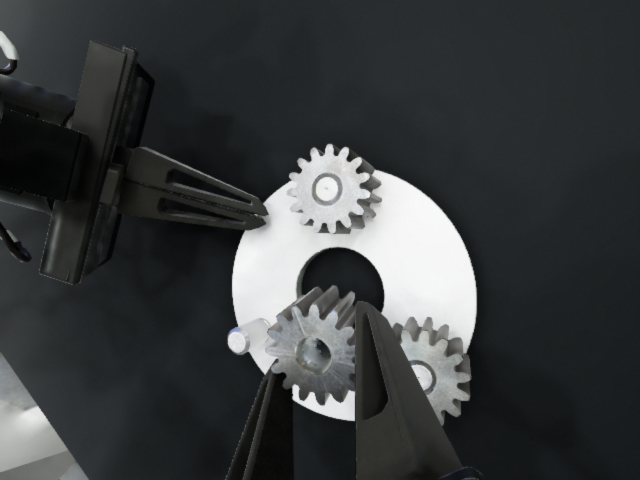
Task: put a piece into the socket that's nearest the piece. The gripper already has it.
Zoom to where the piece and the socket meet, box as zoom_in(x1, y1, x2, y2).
zoom_in(240, 200, 480, 440)
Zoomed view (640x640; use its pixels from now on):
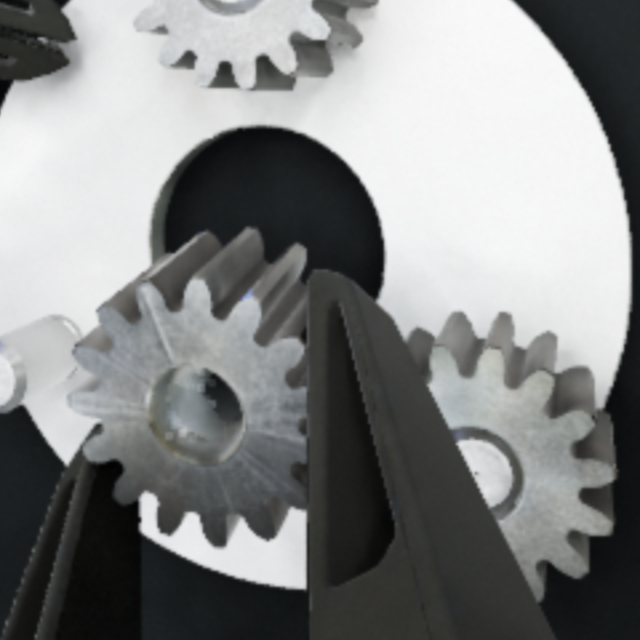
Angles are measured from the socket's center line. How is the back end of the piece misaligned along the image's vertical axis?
Tilted down
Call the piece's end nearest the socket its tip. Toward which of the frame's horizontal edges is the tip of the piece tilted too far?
Toward the top edge
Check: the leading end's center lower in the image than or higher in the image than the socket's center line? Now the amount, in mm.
Lower, 12 mm
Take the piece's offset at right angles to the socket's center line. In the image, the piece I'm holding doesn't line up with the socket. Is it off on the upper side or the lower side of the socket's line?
lower
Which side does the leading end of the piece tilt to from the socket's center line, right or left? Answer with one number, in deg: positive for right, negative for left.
-2
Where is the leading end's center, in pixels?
[248, 345]
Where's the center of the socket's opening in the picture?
[260, 249]
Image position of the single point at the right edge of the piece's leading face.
[370, 356]
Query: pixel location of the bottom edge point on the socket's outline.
[260, 373]
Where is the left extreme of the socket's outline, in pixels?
[148, 242]
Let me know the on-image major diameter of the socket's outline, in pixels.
251 px
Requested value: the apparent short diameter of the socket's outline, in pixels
230 px
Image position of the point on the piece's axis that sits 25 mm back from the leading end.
[197, 411]
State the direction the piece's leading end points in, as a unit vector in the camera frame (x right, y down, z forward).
[0.34, -0.15, 0.93]
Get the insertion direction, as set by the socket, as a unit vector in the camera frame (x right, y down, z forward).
[0.37, -0.02, 0.93]
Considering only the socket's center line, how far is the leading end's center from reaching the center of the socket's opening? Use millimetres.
27 mm
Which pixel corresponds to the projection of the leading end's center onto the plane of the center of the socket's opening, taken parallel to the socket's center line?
[292, 311]
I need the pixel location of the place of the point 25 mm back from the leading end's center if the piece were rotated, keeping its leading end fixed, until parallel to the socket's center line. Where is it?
[191, 388]
